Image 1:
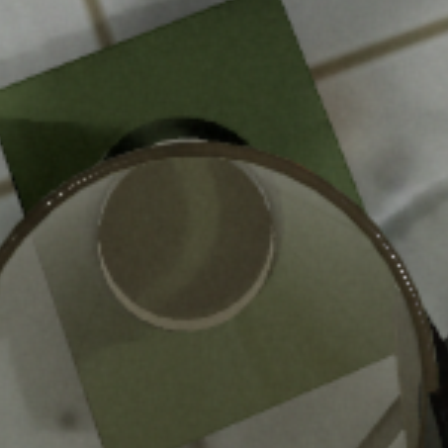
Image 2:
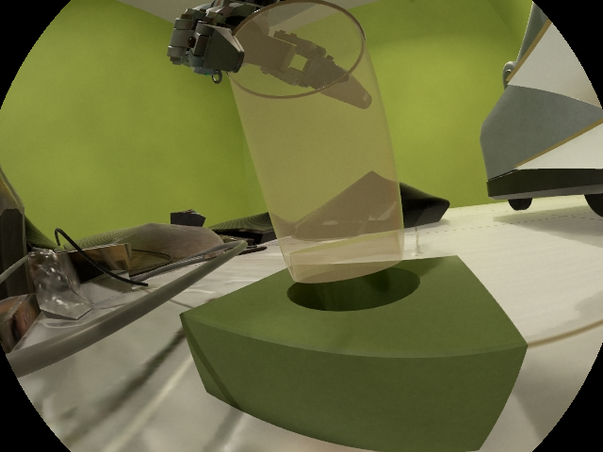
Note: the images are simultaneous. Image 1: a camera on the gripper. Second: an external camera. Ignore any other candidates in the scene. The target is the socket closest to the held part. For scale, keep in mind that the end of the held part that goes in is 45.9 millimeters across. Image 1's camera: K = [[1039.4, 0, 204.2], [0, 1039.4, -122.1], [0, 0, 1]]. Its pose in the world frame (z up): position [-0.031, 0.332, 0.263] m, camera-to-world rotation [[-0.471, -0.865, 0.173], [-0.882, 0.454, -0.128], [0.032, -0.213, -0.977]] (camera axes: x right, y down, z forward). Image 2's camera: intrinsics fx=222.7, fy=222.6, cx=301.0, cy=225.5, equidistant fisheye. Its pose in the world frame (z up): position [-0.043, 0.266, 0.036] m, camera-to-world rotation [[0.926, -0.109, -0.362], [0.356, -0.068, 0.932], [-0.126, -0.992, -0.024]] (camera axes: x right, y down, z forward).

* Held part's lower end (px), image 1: [185, 230]
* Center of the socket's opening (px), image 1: [181, 222]
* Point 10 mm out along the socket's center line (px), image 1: [182, 227]
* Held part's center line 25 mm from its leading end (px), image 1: [187, 259]
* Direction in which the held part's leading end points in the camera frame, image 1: [-0.03, 0.10, 0.99]
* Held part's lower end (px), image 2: [348, 267]
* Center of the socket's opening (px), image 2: [353, 283]
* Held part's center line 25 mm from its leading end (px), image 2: [333, 197]
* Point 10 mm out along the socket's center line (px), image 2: [350, 255]
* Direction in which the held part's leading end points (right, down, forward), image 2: [0.20, 0.98, -0.06]
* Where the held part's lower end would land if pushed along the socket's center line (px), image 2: [349, 283]
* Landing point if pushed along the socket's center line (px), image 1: [185, 226]

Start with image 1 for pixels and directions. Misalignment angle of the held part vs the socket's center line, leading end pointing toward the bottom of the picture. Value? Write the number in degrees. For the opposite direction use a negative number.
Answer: -6.4

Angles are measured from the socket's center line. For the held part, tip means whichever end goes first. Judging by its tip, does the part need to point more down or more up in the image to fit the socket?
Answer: down
